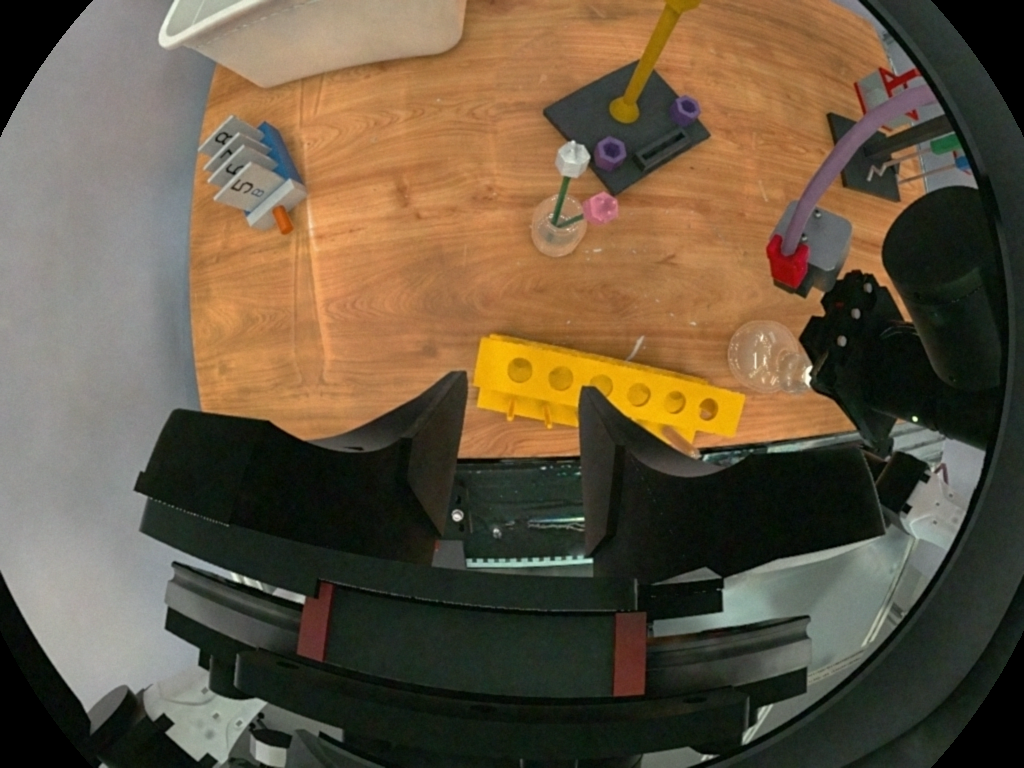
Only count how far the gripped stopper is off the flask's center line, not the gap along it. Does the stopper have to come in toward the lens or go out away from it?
out

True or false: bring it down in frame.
False

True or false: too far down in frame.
True

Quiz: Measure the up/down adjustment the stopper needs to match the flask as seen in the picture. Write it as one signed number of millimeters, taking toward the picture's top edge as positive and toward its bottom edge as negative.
+9.7 mm
